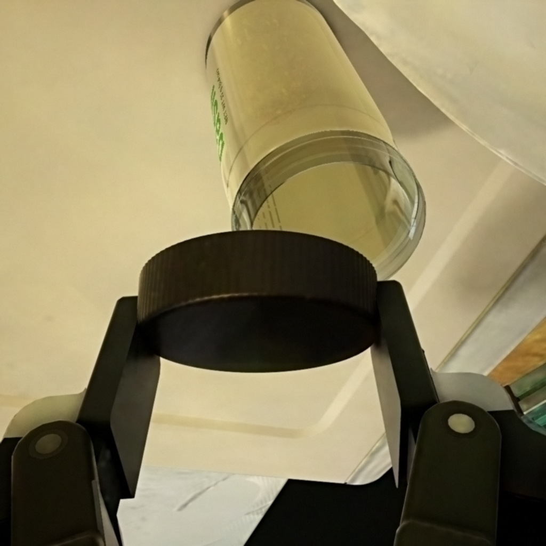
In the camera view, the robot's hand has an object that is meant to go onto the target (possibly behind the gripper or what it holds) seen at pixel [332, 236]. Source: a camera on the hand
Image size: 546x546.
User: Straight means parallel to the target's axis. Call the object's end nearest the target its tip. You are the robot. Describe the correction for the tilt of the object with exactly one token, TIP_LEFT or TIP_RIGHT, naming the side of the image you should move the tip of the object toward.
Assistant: TIP_LEFT
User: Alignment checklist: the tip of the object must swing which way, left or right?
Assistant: left
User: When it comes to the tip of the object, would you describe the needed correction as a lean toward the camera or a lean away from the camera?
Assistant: Away
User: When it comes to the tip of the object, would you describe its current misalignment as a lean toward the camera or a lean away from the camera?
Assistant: Toward
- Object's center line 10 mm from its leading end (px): (258, 327)
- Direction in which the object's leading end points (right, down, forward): [-0.02, -0.91, 0.42]
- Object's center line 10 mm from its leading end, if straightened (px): (264, 317)
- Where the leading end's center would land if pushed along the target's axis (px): (252, 251)
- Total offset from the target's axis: 19.1 mm
